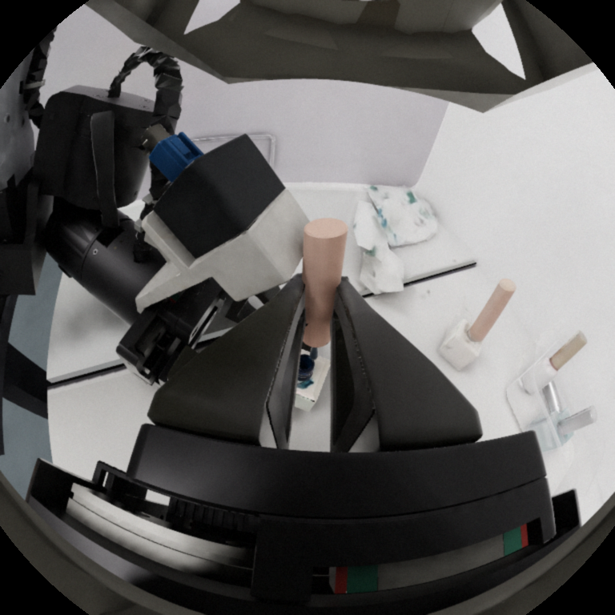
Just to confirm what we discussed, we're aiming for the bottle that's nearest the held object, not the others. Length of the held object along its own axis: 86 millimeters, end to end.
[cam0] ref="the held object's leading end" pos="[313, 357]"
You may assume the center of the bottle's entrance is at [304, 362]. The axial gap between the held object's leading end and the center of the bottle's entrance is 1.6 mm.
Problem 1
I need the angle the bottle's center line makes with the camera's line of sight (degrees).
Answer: 24.7°
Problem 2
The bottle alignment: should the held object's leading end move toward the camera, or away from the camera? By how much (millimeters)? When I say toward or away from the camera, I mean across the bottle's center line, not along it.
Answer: toward, 4 mm
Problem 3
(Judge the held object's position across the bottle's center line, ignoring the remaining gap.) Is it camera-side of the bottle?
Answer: No.
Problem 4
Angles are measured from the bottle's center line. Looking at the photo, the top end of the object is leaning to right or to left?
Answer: left
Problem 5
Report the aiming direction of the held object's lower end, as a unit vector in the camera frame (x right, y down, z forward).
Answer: [-0.03, 0.62, 0.79]
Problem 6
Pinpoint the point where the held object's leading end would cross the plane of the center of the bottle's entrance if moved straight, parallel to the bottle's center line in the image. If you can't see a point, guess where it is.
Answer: [313, 358]
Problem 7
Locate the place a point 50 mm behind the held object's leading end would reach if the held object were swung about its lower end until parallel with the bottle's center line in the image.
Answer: [335, 305]
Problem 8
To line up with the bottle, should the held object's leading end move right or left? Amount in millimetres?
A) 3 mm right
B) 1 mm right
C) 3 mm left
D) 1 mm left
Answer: C
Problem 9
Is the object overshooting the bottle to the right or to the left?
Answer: right
